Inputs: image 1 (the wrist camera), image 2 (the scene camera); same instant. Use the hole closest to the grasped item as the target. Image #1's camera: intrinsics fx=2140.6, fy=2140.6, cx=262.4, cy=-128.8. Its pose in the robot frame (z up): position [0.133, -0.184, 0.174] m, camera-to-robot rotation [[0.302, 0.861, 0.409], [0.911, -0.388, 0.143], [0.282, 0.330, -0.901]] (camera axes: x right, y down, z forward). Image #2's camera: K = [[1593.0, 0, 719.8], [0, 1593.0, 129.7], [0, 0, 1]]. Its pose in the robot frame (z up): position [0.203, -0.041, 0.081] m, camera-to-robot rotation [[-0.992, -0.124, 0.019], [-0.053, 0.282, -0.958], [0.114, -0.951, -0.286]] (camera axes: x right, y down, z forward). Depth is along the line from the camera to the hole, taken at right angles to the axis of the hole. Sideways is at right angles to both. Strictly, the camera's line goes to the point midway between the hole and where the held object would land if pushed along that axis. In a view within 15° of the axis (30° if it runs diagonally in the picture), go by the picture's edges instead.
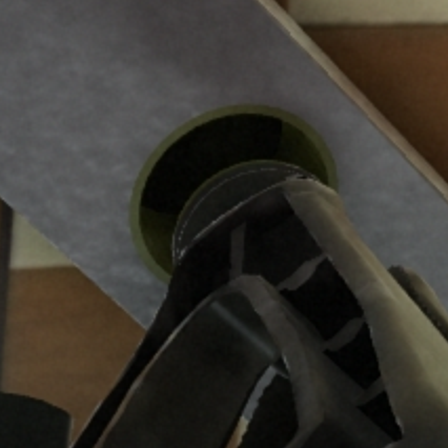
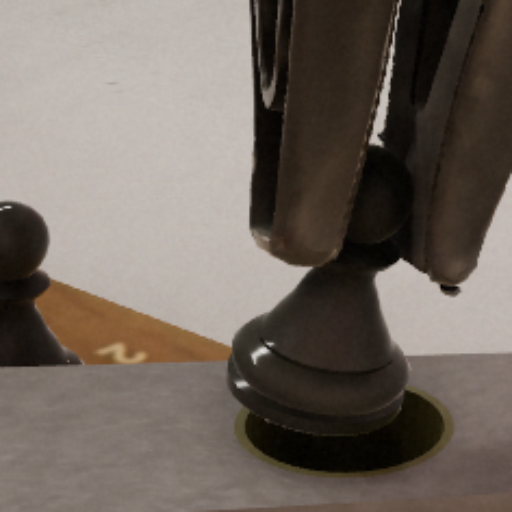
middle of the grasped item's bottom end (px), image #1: [258, 243]
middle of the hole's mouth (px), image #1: [235, 202]
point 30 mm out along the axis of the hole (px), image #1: [340, 386]
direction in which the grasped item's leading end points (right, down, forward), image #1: [-0.20, -0.18, 0.96]
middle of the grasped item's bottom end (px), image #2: [313, 391]
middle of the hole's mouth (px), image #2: [345, 423]
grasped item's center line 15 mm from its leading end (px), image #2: [352, 241]
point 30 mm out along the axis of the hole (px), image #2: [362, 108]
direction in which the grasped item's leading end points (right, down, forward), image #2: [-0.29, 0.92, 0.27]
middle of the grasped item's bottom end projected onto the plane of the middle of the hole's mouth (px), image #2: [312, 421]
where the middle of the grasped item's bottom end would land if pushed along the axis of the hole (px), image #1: [249, 227]

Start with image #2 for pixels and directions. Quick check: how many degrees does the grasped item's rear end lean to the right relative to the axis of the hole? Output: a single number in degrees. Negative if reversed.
10

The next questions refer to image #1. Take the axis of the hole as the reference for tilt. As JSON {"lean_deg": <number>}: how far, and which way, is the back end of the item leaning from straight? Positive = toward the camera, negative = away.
{"lean_deg": 10}

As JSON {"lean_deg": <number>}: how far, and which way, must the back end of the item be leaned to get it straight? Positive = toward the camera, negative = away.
{"lean_deg": -10}
